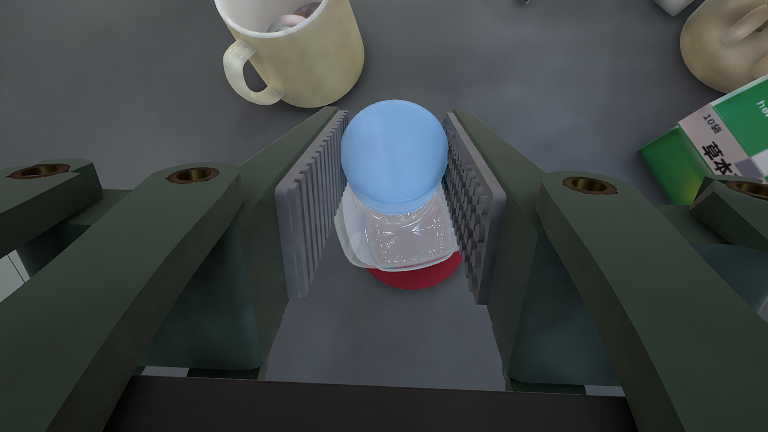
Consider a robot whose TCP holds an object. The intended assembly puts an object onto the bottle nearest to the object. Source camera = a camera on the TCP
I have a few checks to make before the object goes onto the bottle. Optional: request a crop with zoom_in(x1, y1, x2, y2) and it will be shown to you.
zoom_in(300, 110, 480, 290)
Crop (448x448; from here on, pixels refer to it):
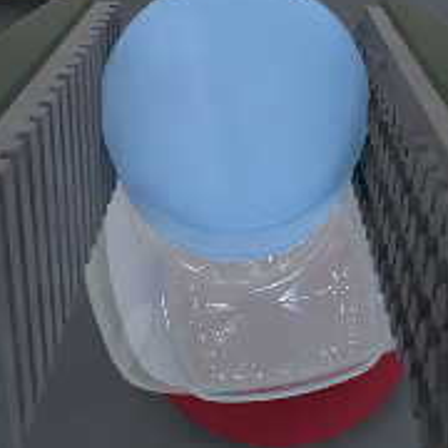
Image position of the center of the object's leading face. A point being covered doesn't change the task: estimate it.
(234, 146)
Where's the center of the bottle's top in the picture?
(238, 185)
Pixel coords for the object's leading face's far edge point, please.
(205, 37)
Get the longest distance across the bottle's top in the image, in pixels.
229 px
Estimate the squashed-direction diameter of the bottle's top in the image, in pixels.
217 px
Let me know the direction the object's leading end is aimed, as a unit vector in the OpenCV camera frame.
[0.03, 0.16, 0.99]
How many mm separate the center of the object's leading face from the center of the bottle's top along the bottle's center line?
Hard to tell when looking along the axis: probably 1 to 16 mm. A side view would settle it.
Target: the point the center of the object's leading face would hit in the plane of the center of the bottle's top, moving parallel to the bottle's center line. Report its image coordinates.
(241, 173)
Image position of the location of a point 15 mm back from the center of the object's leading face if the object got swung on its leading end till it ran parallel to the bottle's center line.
(225, 108)
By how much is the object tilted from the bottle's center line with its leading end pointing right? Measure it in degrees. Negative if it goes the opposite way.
-4.0
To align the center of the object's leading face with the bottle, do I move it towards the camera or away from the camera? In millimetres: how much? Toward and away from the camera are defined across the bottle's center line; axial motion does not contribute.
towards, 1.6 mm
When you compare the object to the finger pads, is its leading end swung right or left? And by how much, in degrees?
0.0°
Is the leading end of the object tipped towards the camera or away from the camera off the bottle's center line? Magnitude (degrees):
away, 1.1°
